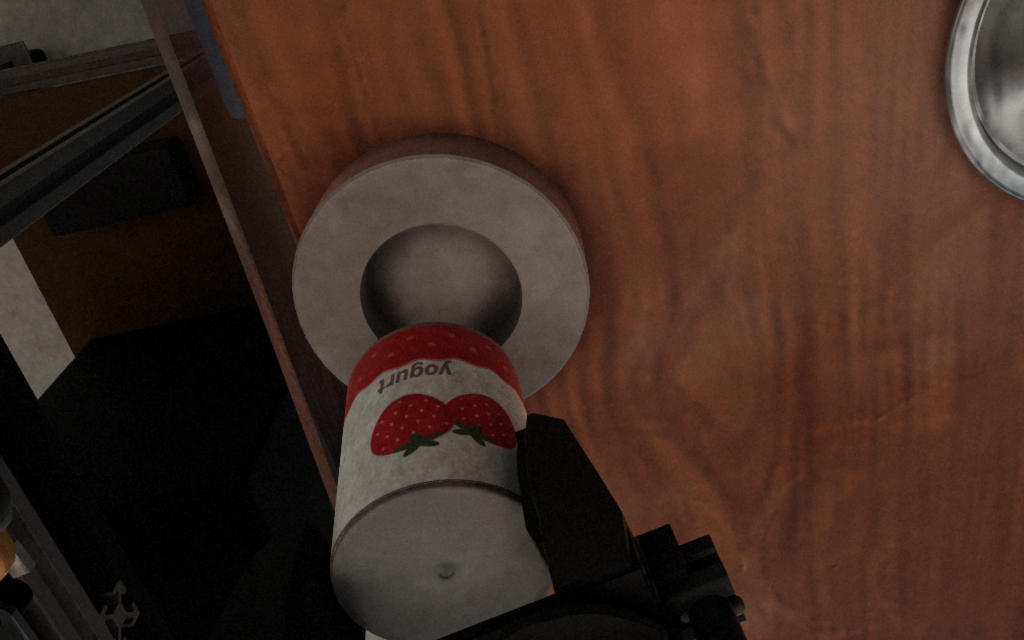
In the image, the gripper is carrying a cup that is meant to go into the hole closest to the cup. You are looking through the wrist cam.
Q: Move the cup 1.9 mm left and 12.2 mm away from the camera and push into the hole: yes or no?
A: No. That move goes the wrong way. Tilt the cup's rear end 7.1° left, pivoting on its leading end. Shift the cup 1.9 mm left and 12.2 mm toward the camera. Then slide it straight in.

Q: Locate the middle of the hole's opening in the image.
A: (441, 299)

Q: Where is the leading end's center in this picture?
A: (434, 393)

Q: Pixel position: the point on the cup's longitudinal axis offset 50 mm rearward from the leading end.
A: (443, 535)

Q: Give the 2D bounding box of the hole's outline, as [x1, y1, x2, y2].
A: [360, 223, 522, 367]

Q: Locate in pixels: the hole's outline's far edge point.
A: (431, 366)

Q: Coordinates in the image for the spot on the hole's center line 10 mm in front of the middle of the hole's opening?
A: (438, 316)

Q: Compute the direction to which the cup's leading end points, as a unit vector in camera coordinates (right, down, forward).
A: [-0.12, -0.51, 0.85]

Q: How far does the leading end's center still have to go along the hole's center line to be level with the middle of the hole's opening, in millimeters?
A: 28.6 mm

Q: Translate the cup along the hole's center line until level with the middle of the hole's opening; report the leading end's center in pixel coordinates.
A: (442, 337)

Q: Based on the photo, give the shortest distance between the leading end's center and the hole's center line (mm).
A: 12.4 mm

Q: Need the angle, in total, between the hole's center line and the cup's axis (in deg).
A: 7.1°
